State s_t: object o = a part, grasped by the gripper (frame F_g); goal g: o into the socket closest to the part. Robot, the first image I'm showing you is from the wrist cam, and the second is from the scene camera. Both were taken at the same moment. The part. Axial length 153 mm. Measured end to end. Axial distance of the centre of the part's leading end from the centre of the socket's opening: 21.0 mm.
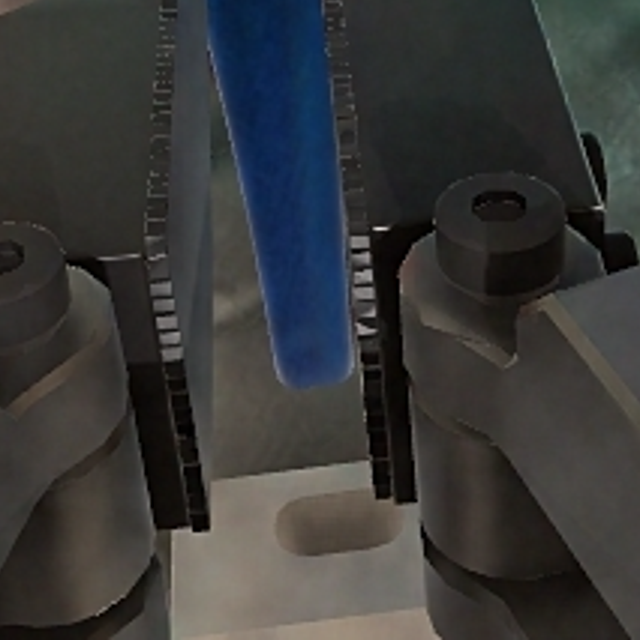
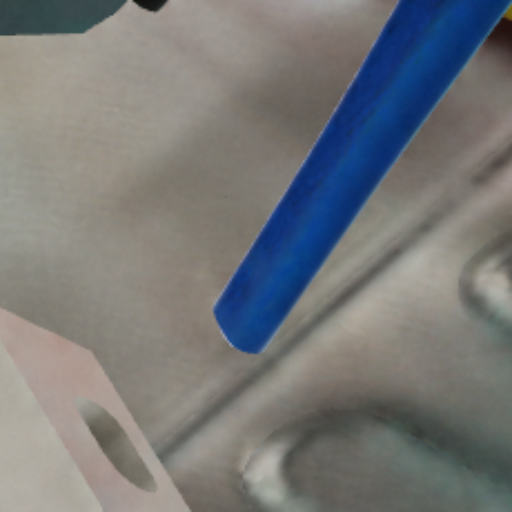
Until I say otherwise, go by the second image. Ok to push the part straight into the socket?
Not yet. Swing the part's rear end 13 deg toward the bottom of the picture and 24 deg to the far side, pivoting on its leading end. Then guide it straight in.
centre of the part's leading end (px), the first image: (315, 372)
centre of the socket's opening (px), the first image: (339, 521)
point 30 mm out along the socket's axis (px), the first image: (308, 300)
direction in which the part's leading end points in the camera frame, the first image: [0.10, 0.71, 0.69]
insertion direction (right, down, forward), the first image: [0.13, 0.95, 0.28]
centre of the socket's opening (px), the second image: (115, 444)
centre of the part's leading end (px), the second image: (234, 335)
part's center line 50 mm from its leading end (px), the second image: (419, 47)
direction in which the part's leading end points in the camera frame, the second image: [-0.46, 0.67, 0.58]
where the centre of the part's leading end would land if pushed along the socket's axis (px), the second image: (111, 441)
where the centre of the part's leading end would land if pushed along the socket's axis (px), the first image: (337, 525)
